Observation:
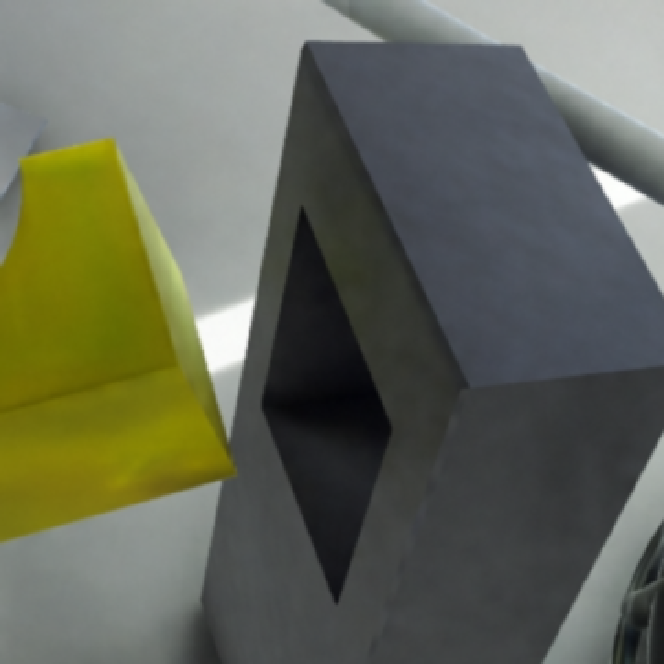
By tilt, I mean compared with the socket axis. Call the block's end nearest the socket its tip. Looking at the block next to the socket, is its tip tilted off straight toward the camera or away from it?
Its tip is tilted off toward the camera.
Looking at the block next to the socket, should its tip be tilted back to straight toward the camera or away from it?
Its tip should be tilted back away from the camera.
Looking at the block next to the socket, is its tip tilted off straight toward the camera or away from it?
Its tip is tilted off toward the camera.
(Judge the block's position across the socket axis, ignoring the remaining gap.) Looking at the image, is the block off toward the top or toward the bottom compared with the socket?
It's off toward the top of the image.
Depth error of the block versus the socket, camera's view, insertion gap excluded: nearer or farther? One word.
farther
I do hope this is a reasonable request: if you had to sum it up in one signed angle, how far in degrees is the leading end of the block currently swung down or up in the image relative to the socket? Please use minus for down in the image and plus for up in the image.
+10°
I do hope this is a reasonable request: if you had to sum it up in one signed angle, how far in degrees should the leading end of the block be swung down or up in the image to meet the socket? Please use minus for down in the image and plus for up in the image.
-10°
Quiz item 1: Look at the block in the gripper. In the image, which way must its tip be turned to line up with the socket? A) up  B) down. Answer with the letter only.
B
